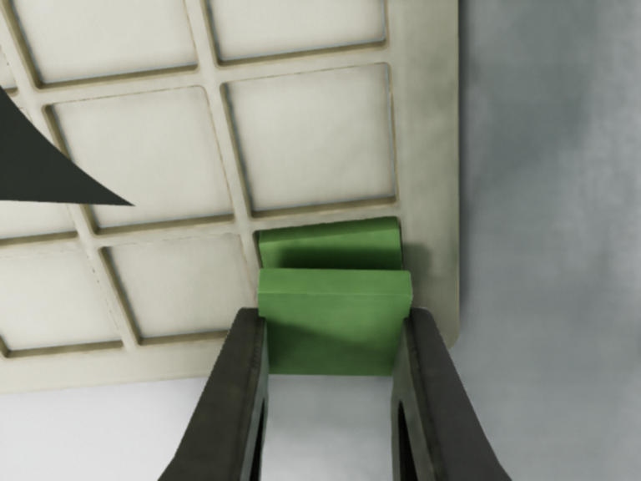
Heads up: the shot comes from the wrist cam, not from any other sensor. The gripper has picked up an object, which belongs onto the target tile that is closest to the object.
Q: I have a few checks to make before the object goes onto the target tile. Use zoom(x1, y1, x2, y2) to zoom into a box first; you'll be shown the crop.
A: zoom(190, 140, 450, 400)
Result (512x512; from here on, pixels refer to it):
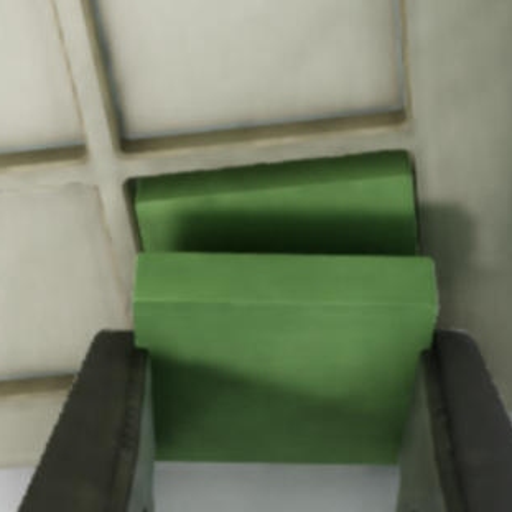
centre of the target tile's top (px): (287, 295)
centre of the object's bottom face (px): (280, 341)
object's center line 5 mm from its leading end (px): (280, 387)
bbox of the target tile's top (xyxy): [131, 174, 427, 400]
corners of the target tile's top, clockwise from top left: (131, 202), (414, 174), (427, 378), (176, 400)
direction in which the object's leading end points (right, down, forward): [0.01, -0.74, 0.67]
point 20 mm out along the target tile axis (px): (292, 454)
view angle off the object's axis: 54°
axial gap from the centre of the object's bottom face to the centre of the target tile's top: 0.0064 m
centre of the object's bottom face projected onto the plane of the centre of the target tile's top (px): (279, 294)
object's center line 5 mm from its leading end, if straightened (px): (281, 380)
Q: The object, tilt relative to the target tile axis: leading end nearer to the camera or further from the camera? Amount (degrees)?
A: nearer, 11°
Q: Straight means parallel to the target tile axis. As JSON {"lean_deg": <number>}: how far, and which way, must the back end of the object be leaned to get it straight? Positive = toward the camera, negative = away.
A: {"lean_deg": 11}
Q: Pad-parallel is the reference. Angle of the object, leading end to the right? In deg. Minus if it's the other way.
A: 0
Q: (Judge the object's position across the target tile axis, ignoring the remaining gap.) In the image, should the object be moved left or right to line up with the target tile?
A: Right
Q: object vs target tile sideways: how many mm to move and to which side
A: 0.8 mm, right
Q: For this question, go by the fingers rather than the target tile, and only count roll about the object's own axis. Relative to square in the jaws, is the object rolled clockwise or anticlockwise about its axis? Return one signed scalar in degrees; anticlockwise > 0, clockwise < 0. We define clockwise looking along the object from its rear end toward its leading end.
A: 1
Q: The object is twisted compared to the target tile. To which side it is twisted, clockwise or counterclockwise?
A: Clockwise
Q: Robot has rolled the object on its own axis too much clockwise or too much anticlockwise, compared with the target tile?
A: clockwise
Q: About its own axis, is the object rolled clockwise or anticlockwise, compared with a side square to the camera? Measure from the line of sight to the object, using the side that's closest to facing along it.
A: clockwise
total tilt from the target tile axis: 11°
